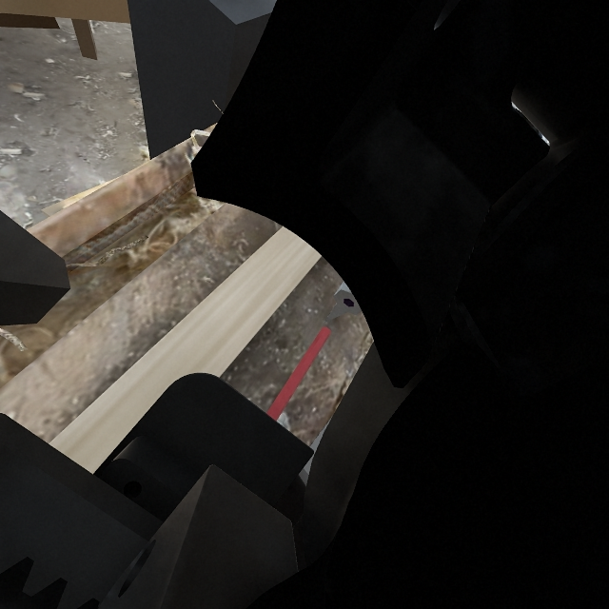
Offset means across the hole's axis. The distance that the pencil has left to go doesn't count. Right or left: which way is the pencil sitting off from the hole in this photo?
left
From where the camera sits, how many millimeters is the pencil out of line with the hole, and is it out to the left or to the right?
2.0 mm, to the left
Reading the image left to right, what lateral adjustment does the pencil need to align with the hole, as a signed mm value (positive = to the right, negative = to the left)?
+2.0 mm
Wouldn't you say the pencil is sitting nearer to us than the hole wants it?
No
